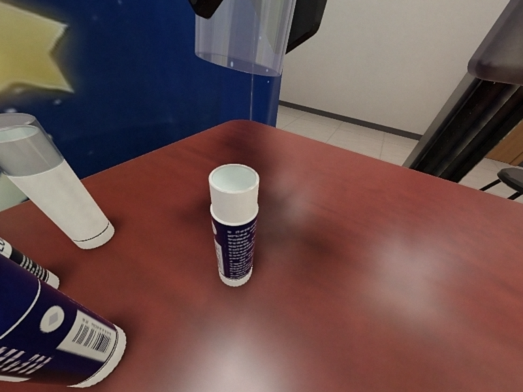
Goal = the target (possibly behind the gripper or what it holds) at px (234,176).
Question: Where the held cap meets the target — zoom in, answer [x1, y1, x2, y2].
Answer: [70, 0, 390, 320]
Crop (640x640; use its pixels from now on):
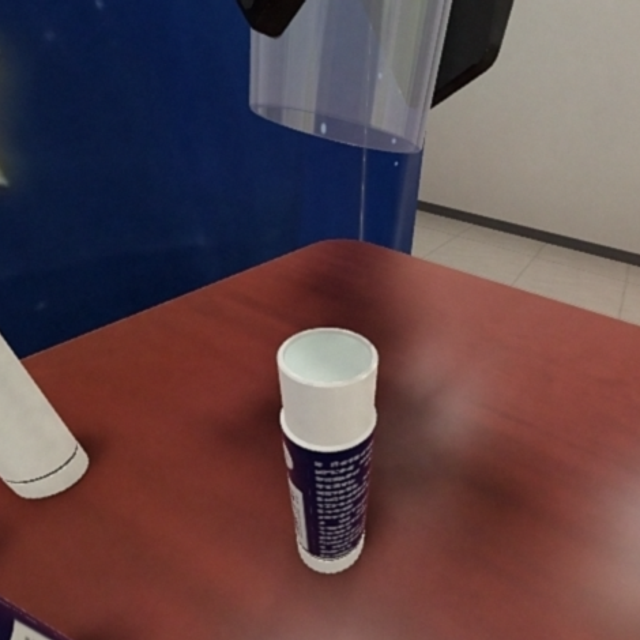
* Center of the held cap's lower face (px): [339, 132]
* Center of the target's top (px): [328, 353]
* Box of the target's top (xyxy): [277, 327, 377, 385]
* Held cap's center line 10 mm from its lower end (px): [348, 44]
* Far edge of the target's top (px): [328, 327]
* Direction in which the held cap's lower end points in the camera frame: [-0.19, 0.87, 0.46]
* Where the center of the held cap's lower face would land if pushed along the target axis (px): [337, 356]
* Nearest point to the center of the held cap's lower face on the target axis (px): [325, 130]
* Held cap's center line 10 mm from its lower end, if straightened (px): [339, 38]

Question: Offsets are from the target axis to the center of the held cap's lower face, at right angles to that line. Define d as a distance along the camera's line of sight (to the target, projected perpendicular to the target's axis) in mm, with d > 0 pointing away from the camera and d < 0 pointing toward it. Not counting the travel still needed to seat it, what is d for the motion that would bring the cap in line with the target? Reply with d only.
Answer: 1.2

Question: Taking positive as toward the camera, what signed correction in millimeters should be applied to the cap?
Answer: -1.2 mm

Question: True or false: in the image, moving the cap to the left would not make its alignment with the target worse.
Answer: True

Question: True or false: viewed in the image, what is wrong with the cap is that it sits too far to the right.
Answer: True

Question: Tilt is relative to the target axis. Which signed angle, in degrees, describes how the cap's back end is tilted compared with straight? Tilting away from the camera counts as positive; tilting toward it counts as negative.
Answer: +12°

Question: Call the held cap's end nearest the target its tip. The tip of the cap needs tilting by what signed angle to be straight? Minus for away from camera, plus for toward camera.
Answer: -12°

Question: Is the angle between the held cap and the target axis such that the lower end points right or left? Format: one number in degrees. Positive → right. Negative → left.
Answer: -7
